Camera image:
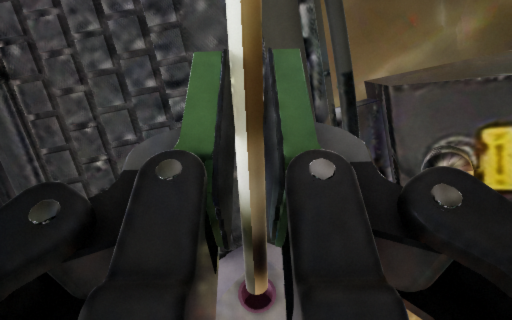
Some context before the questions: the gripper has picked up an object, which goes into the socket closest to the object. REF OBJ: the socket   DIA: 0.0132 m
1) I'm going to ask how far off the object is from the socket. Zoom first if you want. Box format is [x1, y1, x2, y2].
[190, 210, 300, 320]
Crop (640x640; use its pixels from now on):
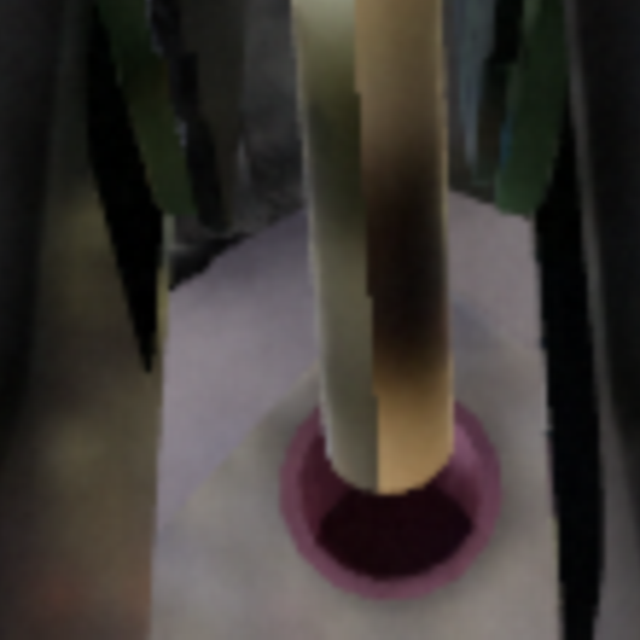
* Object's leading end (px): [389, 439]
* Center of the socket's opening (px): [390, 484]
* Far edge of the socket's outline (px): [384, 394]
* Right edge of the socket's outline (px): [483, 476]
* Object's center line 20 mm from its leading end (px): [379, 226]
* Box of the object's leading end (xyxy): [325, 387, 454, 494]
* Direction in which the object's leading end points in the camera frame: [0.03, 0.87, 0.50]
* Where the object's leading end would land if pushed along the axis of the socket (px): [392, 484]
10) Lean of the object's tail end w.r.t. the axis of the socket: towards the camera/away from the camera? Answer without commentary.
Away
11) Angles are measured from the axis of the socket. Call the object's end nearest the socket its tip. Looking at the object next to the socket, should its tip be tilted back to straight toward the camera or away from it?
Its tip should be tilted back away from the camera.
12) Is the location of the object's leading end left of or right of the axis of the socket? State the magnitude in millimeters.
0 mm
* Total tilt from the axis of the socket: 17°
